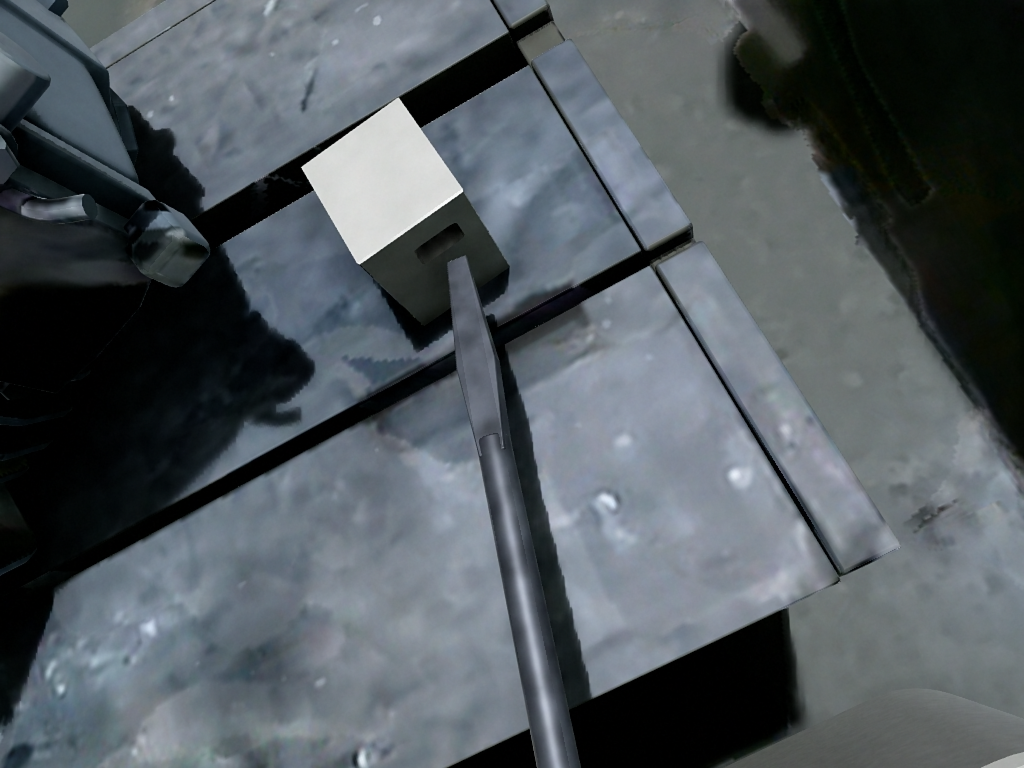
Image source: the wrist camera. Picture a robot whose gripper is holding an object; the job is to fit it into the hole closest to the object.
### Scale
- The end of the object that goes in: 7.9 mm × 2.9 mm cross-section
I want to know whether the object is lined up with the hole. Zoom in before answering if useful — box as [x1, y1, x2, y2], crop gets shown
[360, 200, 540, 380]
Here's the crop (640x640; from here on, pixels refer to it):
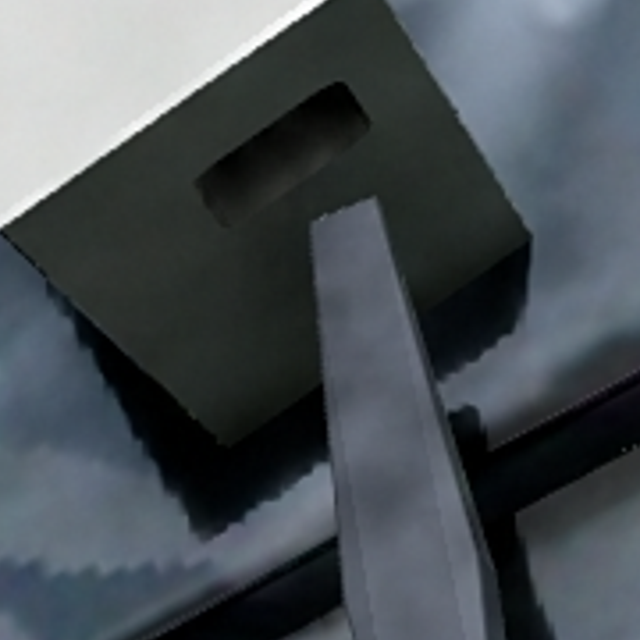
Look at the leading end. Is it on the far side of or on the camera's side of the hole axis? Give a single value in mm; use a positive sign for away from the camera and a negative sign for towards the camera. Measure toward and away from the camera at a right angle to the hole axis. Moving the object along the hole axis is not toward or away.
3.1
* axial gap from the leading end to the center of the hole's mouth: 4.2 mm
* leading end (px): [344, 211]
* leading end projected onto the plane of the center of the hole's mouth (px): [314, 167]
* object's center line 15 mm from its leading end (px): [380, 391]
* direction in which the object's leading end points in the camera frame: [-0.19, -0.84, 0.50]
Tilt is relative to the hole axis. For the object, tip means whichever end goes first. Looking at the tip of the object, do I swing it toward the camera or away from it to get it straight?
Toward
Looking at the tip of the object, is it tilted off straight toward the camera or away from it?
Away
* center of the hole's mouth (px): [282, 156]
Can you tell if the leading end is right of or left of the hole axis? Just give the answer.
right
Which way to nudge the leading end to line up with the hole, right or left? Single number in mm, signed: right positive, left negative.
-1.4
